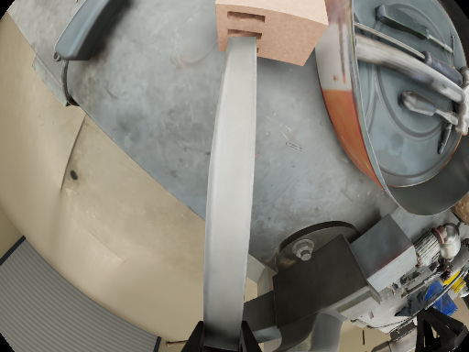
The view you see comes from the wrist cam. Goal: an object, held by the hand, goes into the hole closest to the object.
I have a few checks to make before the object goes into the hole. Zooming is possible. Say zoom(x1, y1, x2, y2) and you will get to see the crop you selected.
zoom(170, 0, 310, 140)
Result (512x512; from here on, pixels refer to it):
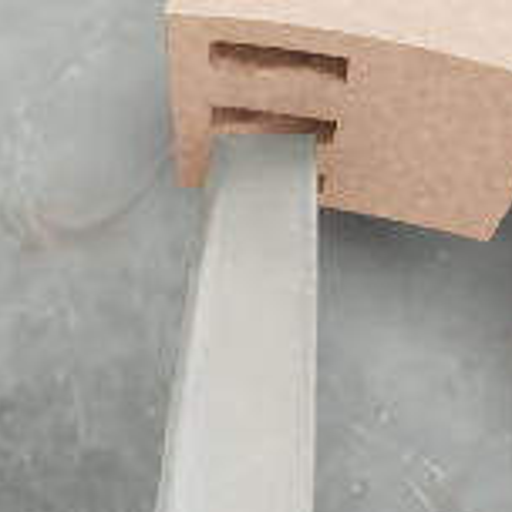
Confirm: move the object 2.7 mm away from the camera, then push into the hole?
No. Tilt the object's tail end 4° left, pivoting on its leading end. Twist it 9° clockwise, as seen from its tail end. Then make that move, and guide it straight in.
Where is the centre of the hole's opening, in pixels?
(272, 125)
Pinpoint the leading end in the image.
(265, 141)
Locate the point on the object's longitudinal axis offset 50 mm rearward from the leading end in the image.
(242, 413)
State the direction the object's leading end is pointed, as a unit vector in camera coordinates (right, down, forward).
[0.08, -1.00, 0.01]
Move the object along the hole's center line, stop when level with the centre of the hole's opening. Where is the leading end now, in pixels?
(271, 114)
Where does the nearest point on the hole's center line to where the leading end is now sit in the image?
(267, 151)
